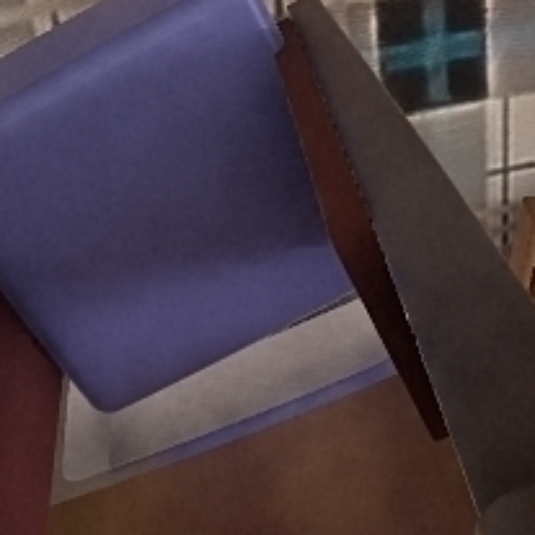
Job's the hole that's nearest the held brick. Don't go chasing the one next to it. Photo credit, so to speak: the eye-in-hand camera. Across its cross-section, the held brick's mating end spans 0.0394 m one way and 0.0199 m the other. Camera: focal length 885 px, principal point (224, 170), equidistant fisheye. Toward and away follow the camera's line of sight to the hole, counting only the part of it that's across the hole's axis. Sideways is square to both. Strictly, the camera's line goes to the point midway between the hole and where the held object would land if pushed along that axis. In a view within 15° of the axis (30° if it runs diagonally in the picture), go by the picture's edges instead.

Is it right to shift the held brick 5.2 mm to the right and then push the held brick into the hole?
No. That move goes the wrong way. Roll the held brick 7 degrees clockwise, as seen from its back end. Move the held brick 5.2 mm to the left. Then guide it straight in.
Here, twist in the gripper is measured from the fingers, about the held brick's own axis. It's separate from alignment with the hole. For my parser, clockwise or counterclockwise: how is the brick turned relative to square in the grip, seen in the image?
counterclockwise
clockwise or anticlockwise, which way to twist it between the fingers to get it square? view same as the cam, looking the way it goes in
clockwise
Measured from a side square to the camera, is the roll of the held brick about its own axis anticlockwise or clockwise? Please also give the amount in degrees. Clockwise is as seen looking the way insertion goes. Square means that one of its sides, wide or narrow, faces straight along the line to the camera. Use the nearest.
7 degrees clockwise
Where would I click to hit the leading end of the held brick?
(232, 308)
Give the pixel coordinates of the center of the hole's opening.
(215, 356)
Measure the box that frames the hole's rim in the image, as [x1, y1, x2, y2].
[61, 230, 400, 486]
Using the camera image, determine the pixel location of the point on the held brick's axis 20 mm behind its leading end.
(156, 185)
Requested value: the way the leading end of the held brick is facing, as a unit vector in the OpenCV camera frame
[0.44, 0.78, 0.45]
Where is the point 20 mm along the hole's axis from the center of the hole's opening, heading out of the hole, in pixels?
(137, 243)
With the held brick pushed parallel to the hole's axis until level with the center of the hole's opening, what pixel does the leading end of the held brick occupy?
(247, 332)
